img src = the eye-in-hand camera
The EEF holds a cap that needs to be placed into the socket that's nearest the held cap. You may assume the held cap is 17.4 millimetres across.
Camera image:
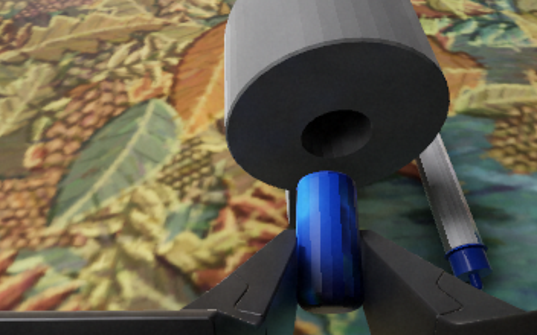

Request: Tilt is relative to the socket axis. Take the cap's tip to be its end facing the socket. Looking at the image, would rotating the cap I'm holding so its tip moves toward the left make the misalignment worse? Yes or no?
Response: No
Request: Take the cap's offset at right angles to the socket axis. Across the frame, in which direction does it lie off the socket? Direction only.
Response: left
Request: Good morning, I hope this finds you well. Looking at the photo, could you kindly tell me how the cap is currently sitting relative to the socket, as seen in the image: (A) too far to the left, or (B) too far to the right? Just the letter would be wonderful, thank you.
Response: A
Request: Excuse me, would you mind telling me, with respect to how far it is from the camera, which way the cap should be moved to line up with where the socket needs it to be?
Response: Nearer the camera
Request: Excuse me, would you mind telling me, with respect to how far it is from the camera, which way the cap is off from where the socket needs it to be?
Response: Too far from the camera
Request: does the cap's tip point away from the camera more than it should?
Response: no
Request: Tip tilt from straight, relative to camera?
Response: 3° toward the camera.
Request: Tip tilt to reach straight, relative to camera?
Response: 3° away from the camera.
